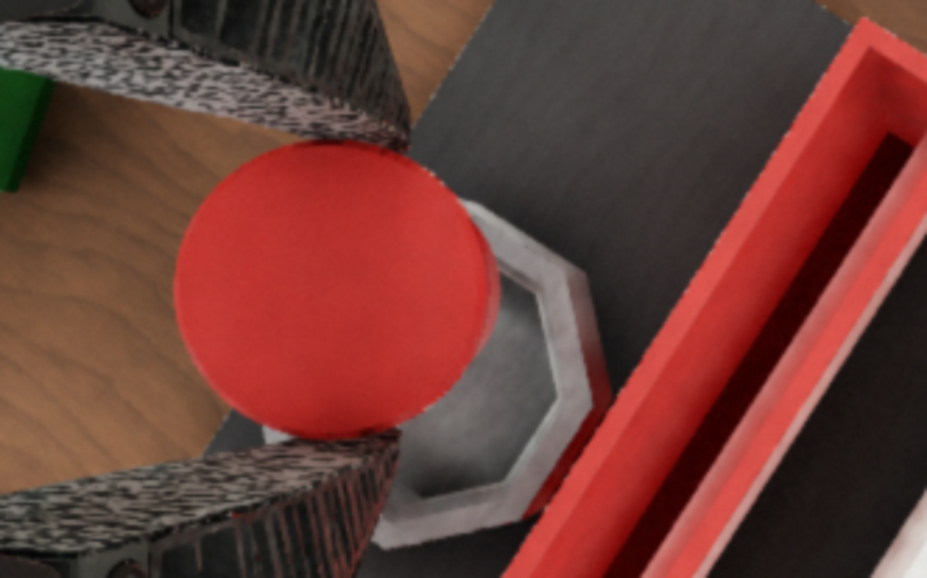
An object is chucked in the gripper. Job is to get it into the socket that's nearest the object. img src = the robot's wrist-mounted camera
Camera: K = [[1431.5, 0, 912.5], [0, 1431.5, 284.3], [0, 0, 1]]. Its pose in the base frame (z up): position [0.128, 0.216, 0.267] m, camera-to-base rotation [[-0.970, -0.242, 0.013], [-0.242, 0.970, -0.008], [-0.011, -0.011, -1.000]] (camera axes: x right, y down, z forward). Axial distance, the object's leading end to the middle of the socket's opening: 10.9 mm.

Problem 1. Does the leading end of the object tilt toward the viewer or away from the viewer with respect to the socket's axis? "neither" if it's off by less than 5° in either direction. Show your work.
Leading end at (395, 290)
30 mm back along its center line: (338, 289)
If it were straight, that would be at (312, 289)
The difference has a component of 25.2 px toward the viewer
At about 7.38 px/mm, that's 25.2 / 7.38 = 3.4 mm
Its back end leans asin(3.4 / 30) = 7° that way, so its leading end points away from the viewer
Answer: Away
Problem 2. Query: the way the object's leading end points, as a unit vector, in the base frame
[0.11, 0.03, -0.99]
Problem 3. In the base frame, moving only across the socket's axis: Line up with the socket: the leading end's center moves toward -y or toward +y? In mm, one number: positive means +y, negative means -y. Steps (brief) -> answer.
Move toward the bottom of the picture ≈ 13.3 mm, along [-0.30, 0.95, 0.00]
Move away from the viewer ≈ 1.0 mm, along [0.95, 0.30, 0.00]
y: 13.3 × 0.95 + 1.0 × 0.3 = 12.9 mm
Answer: 12.9
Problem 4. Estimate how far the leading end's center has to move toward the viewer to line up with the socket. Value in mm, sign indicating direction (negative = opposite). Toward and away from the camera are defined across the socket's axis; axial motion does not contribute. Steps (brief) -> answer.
Leading end at (395, 290), socket at (418, 372)
Gap along the axis ≈ 10.9 mm
Pushed straight in, it lands at (420, 291)
Its miss has a component of 6.0 px toward the viewer
Scale that way ≈ 6.1 px/mm
Offset = 6.0 / 6.1 = 1.0 mm
Answer: -1.0
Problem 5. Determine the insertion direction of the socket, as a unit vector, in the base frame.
[0.00, 0.00, -1.00]
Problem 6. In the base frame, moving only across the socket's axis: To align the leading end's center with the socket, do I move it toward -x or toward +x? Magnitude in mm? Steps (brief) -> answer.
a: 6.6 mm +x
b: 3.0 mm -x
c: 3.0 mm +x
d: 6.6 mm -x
Move toward the bottom of the picture ≈ 13.3 mm, along [-0.30, 0.95, 0.00]
Move away from the viewer ≈ 1.0 mm, along [0.95, 0.30, 0.00]
x: 13.3 × -0.3 + 1.0 × 0.95 = -3.0 mm
Answer: b
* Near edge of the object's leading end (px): (501, 284)
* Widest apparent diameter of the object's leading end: 214 px
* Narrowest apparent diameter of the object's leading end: 206 px
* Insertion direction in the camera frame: [0.01, 0.01, 1.00]
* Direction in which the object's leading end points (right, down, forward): [-0.10, 0.01, 0.99]
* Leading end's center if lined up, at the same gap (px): (394, 376)
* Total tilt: 7°
